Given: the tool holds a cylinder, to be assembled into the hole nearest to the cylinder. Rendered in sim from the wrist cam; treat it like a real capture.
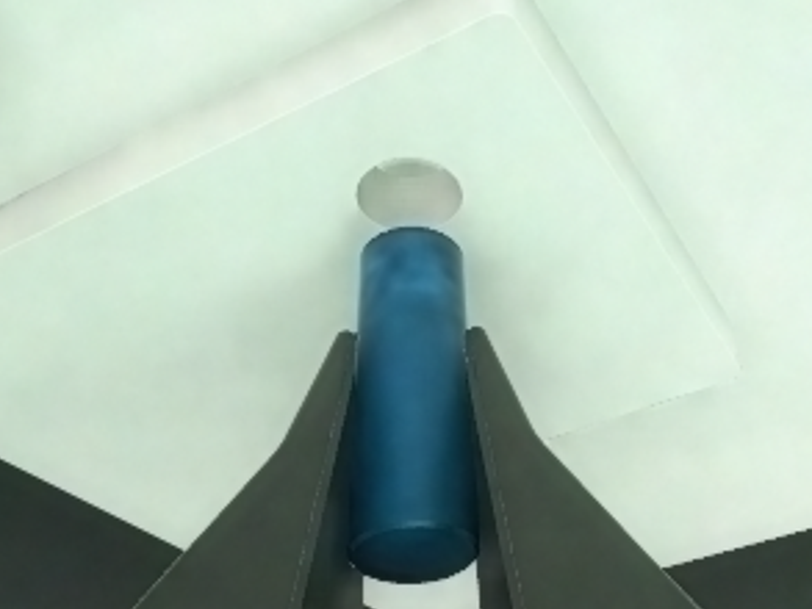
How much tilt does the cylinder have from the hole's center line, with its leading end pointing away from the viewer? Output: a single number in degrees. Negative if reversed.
2
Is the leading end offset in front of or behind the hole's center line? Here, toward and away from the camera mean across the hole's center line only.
In front
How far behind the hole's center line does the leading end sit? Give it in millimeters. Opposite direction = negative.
-1.5
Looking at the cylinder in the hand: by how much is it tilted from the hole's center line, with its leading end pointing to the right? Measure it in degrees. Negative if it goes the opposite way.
-1
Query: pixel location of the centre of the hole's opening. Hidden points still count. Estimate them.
(409, 197)
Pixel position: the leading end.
(412, 261)
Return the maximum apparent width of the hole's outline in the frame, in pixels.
105 px
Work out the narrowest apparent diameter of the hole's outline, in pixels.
73 px
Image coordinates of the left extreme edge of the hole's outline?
(356, 195)
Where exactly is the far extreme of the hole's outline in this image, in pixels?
(409, 233)
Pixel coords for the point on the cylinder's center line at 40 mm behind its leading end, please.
(413, 488)
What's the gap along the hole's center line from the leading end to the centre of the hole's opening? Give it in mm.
15.1 mm
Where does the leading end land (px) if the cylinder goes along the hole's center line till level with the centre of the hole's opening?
(413, 191)
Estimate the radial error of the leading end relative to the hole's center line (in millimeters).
1.6 mm
